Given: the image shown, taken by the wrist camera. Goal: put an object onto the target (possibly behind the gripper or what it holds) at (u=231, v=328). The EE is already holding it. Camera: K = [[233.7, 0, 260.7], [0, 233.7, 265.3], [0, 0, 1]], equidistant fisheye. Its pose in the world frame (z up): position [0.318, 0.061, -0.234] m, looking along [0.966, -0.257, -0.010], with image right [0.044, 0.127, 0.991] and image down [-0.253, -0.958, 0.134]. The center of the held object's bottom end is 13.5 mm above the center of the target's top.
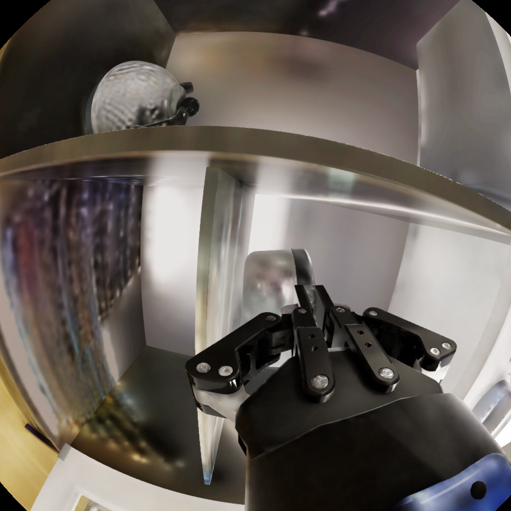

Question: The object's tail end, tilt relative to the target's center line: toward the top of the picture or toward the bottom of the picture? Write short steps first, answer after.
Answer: Leading end at (246, 308)
30 mm back along its center line: (275, 308)
If it were straight, that would be at (275, 312)
The difference has a component of 4.0 px toward the top of the picture
At about 0.96 px/mm, that's 4.0 / 0.96 = 4.2 mm
Its tail end leans asin(4.2 / 30) = 8° that way, so its leading end points toward the bottom of the picture
=> up
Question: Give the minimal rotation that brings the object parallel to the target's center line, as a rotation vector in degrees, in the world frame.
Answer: [8, -2, 0]
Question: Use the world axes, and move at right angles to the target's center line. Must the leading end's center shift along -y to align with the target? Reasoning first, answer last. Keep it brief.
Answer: Move toward the bottom of the picture ≈ 23.3 mm, along [-0.48, -0.88, 0.00]
Move to the far side ≈ 13.6 mm, along [0.88, -0.48, 0.00]
y: 23.3 × -0.88 + 13.6 × -0.48 = -27.0 mm
=> yes
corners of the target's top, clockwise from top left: (218, 165), (255, 193), (236, 364), (209, 485)
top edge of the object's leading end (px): (246, 258)
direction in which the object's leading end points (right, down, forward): [-1.00, 0.01, 0.01]
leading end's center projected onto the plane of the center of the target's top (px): (233, 306)
